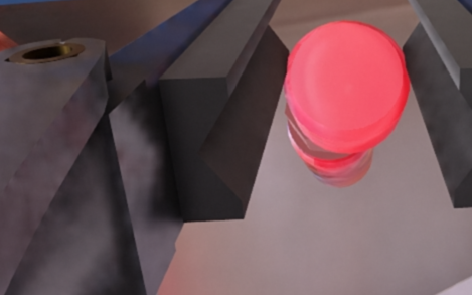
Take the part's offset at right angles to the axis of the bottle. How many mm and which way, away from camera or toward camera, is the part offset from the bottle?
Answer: 2.5 mm toward the camera.
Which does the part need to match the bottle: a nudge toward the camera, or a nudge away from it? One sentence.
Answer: It needs a nudge away from the camera.
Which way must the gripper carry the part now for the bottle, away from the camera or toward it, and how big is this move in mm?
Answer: Away from the camera, 2.5 mm.
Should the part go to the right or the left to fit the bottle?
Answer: It should go to the left.
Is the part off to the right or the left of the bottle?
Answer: It's off to the right.
